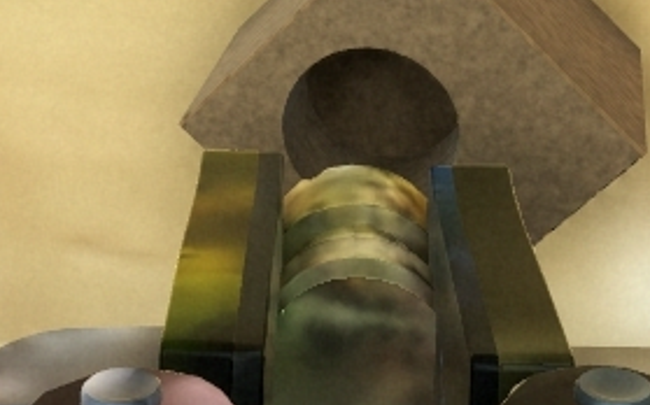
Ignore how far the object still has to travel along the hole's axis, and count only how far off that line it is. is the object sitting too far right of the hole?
yes
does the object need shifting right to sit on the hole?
no
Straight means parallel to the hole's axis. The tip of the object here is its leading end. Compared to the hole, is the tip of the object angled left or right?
Left.
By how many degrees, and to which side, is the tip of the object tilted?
8° to the left
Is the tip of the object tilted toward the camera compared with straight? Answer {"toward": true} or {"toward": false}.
{"toward": false}
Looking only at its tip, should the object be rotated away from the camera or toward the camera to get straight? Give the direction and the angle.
Toward the camera, 4°
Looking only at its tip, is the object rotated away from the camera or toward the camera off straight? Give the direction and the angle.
Away from the camera, 4°
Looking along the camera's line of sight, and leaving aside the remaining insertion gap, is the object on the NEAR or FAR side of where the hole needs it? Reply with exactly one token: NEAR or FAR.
FAR
